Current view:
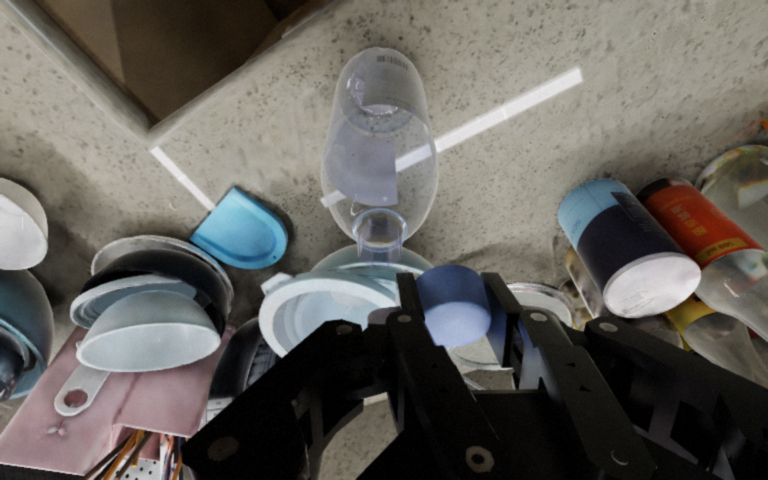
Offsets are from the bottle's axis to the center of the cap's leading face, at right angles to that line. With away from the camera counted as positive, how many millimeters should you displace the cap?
11.6 mm
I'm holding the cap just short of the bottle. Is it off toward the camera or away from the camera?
It's off toward the camera.
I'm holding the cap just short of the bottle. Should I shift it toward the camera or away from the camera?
I should shift it away from the camera.
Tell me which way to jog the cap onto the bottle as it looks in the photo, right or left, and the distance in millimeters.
Left, 29.4 millimeters
